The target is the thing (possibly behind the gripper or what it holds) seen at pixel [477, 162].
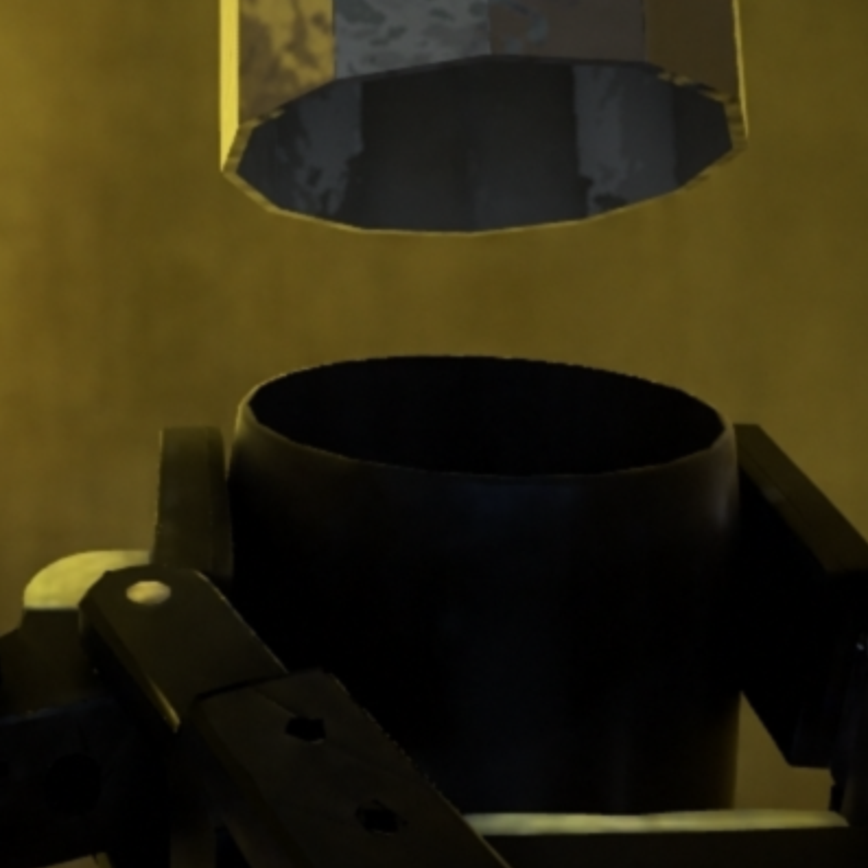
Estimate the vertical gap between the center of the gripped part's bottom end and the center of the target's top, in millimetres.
21

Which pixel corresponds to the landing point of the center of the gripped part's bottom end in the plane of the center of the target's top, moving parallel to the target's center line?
x=473, y=214

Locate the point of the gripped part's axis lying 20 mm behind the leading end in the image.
x=472, y=581

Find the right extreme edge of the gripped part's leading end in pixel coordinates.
x=733, y=414

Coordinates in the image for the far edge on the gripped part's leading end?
x=486, y=350

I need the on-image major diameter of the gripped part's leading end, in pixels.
499

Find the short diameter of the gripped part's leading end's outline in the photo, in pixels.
128

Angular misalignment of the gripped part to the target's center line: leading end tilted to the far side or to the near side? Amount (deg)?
25.4 degrees to the near side

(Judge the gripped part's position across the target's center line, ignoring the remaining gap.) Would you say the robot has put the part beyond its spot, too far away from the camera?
Yes

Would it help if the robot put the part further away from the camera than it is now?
No

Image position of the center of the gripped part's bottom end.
x=480, y=404

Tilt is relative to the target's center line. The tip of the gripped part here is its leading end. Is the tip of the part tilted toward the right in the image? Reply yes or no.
yes

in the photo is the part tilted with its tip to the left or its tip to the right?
right
